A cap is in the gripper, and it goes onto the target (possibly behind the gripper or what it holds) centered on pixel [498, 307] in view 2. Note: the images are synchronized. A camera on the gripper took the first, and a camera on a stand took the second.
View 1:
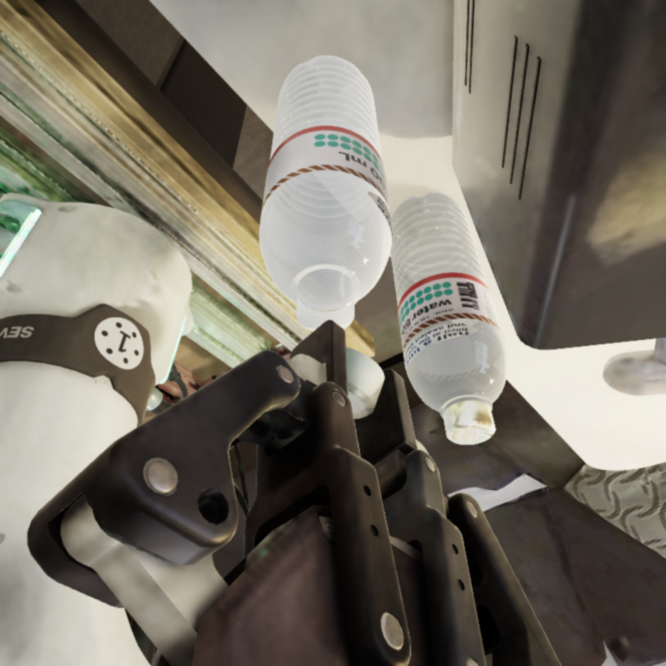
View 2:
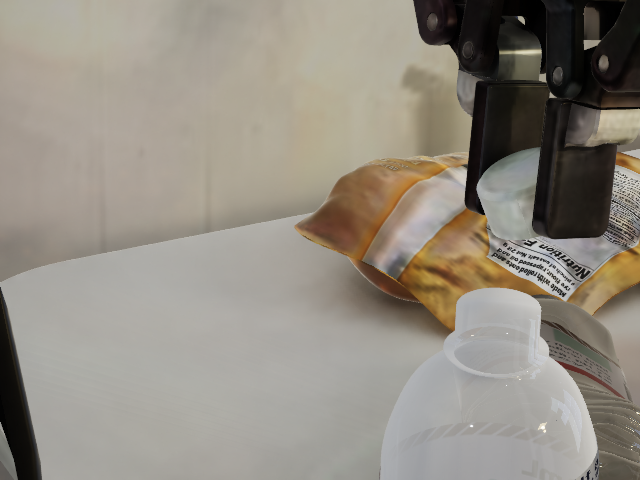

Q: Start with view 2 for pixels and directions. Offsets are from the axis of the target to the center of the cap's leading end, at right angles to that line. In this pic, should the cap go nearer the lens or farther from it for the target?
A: Nearer
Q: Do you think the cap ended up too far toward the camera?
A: No
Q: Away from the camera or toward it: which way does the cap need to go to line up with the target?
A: toward
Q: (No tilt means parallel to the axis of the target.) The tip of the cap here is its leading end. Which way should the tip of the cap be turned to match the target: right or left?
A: Left
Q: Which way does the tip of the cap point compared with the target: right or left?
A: Right
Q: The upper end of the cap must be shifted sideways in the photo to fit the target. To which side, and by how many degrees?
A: Right, 21°
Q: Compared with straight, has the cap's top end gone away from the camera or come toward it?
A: Toward
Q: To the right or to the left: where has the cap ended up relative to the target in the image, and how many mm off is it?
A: To the right, 9 mm
